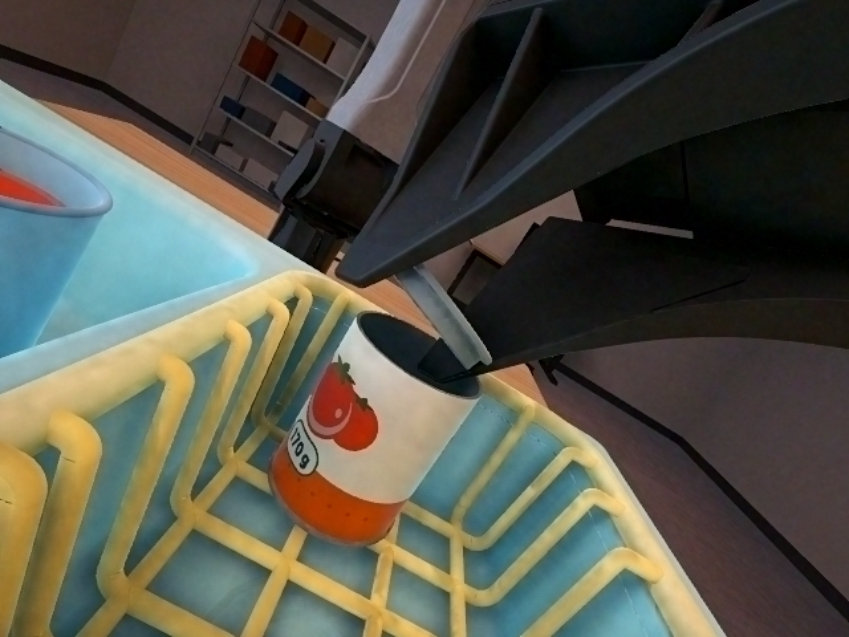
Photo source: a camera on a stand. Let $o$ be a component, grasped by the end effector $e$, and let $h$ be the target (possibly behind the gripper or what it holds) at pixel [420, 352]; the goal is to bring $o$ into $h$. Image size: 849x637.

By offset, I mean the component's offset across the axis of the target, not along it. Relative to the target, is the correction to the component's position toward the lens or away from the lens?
Away from the lens
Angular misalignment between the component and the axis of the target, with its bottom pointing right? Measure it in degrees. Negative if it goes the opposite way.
-20
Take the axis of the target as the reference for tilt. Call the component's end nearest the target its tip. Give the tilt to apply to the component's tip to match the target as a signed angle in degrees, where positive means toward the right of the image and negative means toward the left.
+20°
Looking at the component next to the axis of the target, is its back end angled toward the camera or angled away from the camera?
Away
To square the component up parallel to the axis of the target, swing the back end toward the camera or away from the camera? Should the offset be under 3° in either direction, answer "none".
Toward
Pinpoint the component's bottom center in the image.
x=422, y=313
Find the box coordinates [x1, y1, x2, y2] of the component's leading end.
[378, 255, 467, 369]
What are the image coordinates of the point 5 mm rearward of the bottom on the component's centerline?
x=436, y=302
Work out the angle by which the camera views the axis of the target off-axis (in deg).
73
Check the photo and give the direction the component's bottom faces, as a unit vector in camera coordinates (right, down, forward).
[-0.79, 0.61, 0.00]
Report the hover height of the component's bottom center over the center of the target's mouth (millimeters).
11.7
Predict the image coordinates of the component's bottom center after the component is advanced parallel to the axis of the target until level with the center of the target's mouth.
x=402, y=345
